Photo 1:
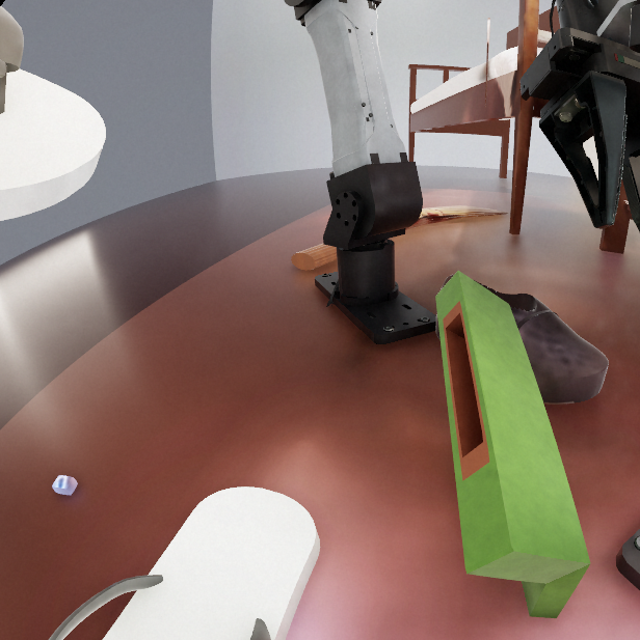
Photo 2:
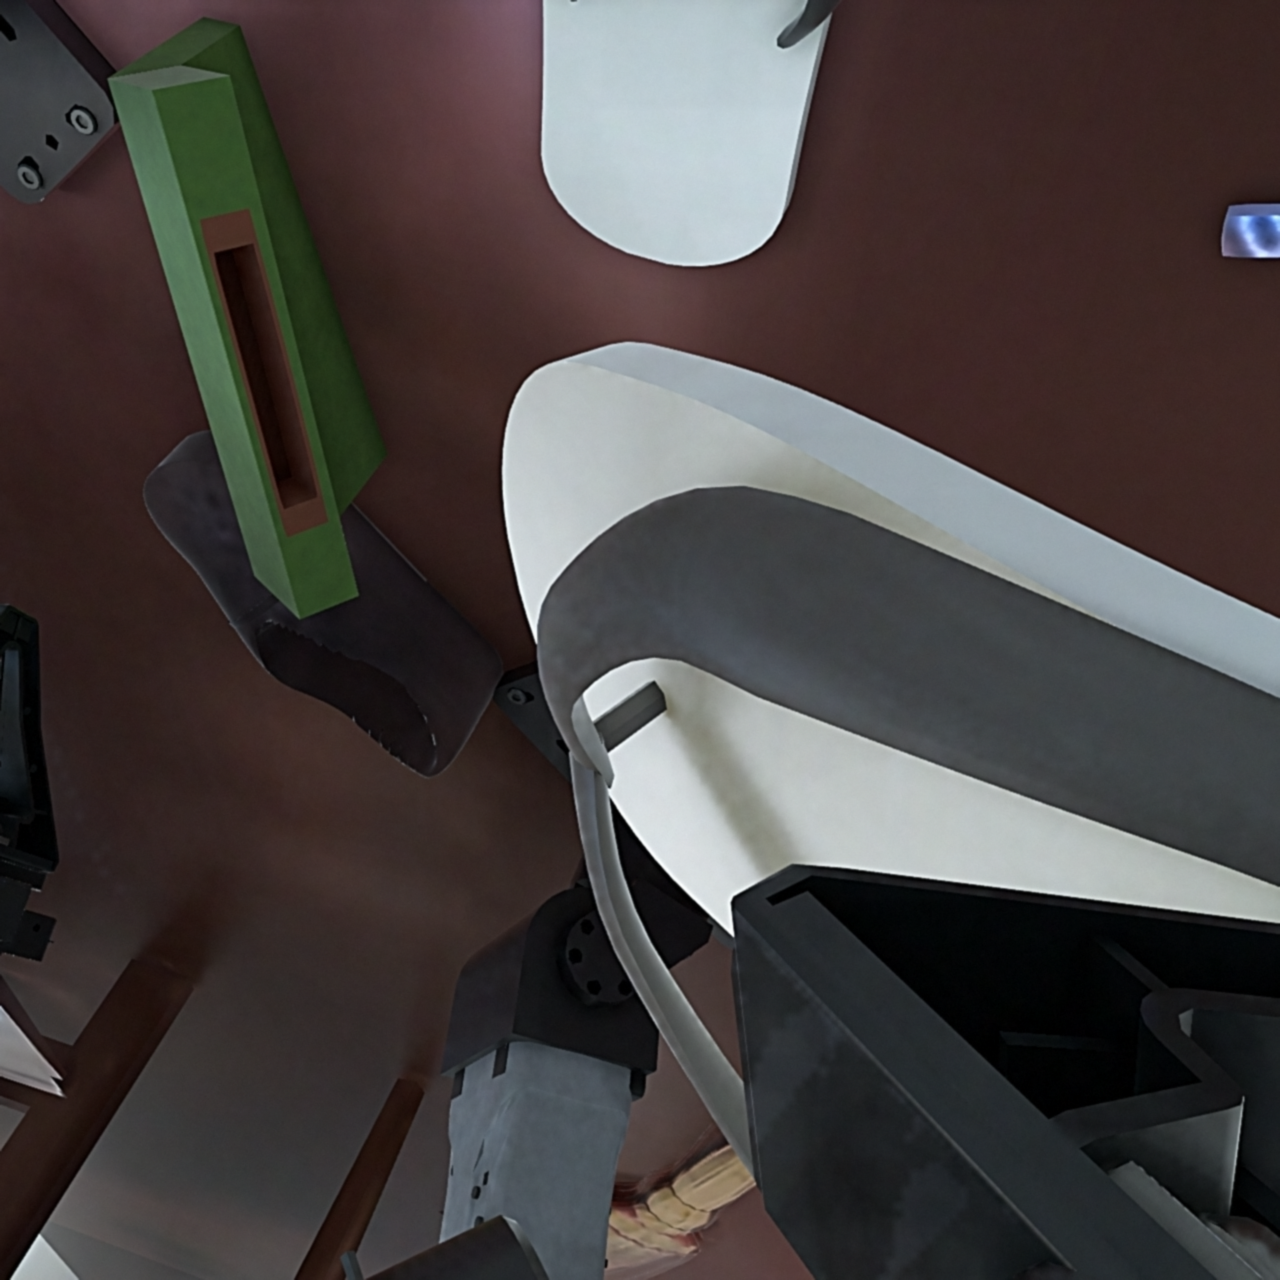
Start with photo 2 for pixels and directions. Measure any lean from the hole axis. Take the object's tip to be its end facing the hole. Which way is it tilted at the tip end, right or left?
right

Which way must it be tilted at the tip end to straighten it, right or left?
left

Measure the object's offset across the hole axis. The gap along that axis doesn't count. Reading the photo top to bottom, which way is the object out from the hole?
Toward the top

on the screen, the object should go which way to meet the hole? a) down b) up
a

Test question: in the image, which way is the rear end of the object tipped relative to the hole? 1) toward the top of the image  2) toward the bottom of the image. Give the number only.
1

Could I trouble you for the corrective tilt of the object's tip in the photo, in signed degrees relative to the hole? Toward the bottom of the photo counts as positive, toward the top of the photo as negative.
-6°

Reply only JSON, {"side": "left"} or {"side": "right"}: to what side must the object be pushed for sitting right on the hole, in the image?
{"side": "right"}

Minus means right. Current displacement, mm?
9.9 mm

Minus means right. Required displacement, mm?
-9.9 mm
